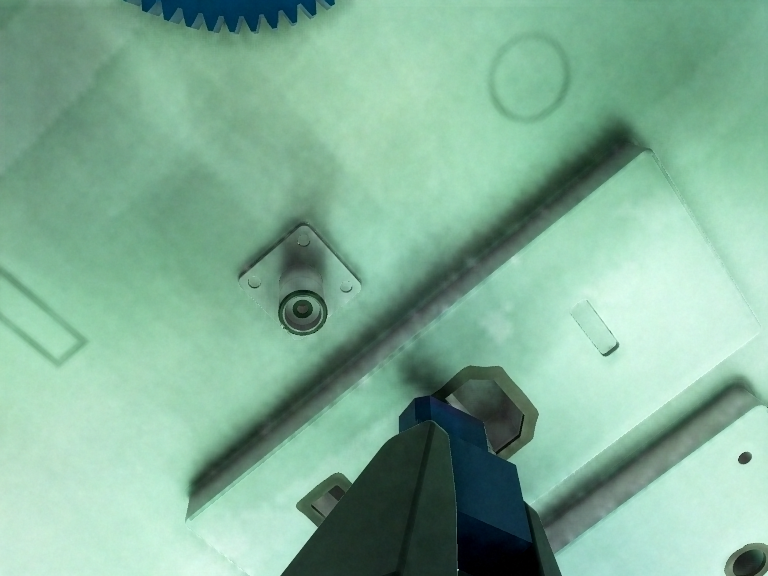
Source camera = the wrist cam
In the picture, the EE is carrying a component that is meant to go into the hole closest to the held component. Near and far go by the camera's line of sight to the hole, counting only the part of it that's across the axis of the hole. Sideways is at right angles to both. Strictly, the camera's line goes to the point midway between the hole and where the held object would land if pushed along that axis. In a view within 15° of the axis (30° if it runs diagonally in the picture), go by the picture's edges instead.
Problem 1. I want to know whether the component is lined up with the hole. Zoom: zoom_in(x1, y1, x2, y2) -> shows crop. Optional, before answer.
zoom_in(300, 280, 570, 550)
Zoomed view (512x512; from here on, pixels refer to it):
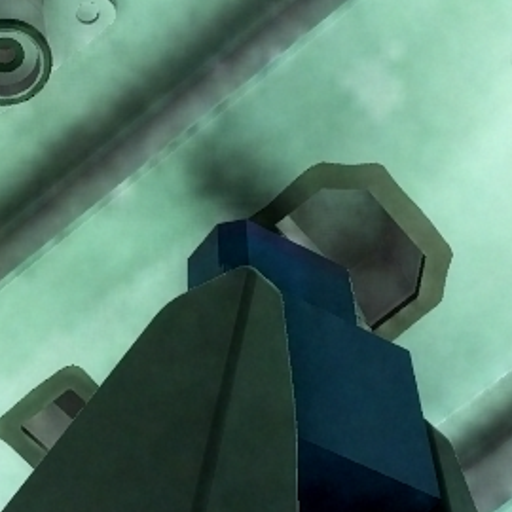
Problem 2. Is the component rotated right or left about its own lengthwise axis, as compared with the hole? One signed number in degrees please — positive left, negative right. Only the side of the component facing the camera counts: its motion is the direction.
+22.0
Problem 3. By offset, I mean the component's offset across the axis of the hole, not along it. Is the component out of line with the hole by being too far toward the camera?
Yes
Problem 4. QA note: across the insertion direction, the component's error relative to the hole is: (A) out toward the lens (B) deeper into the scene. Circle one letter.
A
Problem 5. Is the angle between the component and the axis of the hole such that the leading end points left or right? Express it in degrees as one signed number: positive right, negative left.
+13.2
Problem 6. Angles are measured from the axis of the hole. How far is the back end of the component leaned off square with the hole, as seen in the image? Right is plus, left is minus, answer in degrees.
-13.2°
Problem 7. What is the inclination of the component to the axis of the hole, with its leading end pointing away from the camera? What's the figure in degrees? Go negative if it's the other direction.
-6.8
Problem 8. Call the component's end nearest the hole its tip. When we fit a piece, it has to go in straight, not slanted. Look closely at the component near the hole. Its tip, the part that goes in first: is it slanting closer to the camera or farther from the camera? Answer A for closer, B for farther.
A
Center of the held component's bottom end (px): (275, 268)
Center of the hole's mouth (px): (362, 252)
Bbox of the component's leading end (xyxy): [187, 220, 351, 318]
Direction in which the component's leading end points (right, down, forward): [0.01, -0.52, 0.85]
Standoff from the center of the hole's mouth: 5.6 mm
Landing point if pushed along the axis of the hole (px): (263, 240)
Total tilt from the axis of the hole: 14.8 deg
